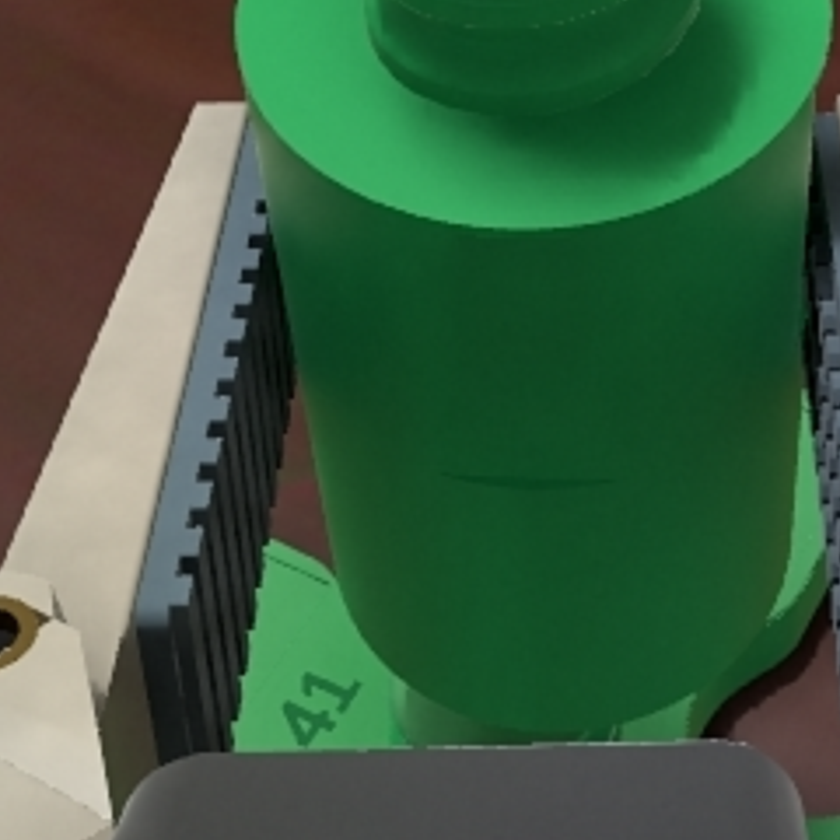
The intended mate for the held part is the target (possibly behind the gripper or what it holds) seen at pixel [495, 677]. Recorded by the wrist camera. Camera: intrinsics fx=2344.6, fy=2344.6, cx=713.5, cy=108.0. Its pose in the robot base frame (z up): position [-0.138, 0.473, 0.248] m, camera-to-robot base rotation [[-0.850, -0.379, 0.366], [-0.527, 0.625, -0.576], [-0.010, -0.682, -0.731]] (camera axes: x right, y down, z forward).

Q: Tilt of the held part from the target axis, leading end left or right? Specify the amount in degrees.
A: left, 2°
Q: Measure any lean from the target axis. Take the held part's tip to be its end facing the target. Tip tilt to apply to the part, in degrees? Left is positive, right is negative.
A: -2°
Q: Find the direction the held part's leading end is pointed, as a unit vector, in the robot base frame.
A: [0.02, 0.01, -1.00]
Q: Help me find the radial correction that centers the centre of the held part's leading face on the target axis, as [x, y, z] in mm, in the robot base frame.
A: [6.5, 5.1, 0.0]
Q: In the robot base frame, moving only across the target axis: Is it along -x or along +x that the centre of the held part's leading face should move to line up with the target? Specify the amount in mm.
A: +x, 6 mm
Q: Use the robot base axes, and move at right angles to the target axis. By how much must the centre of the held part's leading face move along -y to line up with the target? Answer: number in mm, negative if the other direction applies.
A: -5
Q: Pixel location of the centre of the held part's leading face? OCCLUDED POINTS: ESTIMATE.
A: (563, 523)
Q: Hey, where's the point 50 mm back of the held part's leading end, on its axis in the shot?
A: (543, 161)
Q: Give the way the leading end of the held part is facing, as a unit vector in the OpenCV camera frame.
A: [-0.02, 0.68, 0.73]
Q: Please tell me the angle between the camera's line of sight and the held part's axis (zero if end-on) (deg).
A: 33°
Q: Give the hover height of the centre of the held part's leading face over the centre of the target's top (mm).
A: 26 mm
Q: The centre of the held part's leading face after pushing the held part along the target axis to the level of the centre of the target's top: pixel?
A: (578, 669)
